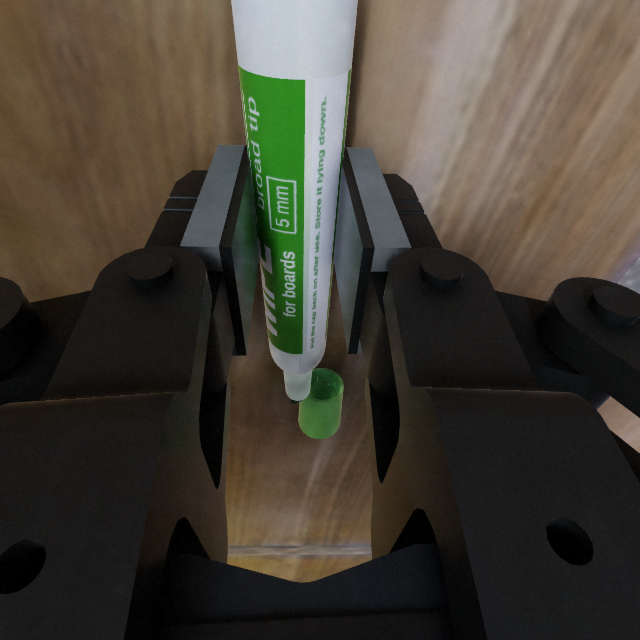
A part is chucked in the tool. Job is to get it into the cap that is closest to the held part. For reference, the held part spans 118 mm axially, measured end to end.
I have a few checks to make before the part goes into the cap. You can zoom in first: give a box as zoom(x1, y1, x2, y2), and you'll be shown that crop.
zoom(230, 320, 400, 490)
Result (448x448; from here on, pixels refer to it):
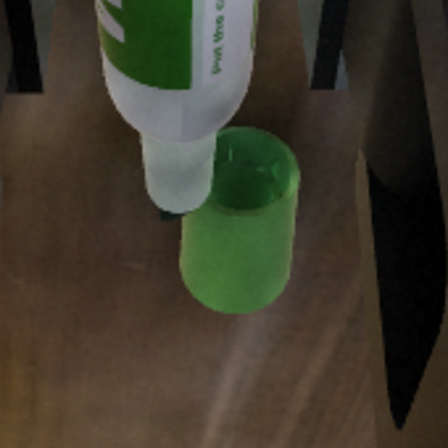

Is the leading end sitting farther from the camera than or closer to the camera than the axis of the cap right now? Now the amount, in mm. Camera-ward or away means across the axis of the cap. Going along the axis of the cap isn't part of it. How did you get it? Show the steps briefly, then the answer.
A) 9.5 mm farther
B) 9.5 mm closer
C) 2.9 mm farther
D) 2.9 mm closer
Leading end at [172, 216], cap at [242, 169]
Gap along the axis ≈ 2.0 mm
Pushed straight in, it lands at [172, 225]
Its miss has a component of 58.7 px closer to the camera
Scale that way ≈ 6.18 px/mm
Offset = 58.7 / 6.18 = 9.5 mm
Final answer: B

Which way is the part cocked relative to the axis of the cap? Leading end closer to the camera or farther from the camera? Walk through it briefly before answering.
Leading end at [172, 216]
30 mm back along its center line: [169, 68]
If it were straight, that would be at [172, 58]
The difference has a component of 9.6 px closer to the camera
At about 6.77 px/mm, that's 9.6 / 6.77 = 1.4 mm
Its back end leans asin(1.4 / 30) = 3° that way, so its leading end points farther from the camera
Final answer: farther

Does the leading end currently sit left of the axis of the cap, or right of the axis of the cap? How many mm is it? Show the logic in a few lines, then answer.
Leading end at [172, 216], cap at [242, 169]
Gap along the axis ≈ 2.0 mm
Pushed straight in, it lands at [172, 225]
Its miss has a component of 68.1 px left
Scale that way ≈ 7.44 px/mm
Offset = 68.1 / 7.44 = 9.2 mm
Final answer: 9.2 mm left

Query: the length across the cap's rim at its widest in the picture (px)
98

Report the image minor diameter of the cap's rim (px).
79

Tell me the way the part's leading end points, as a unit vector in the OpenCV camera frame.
[-0.04, 0.69, 0.72]

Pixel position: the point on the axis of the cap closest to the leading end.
[243, 160]
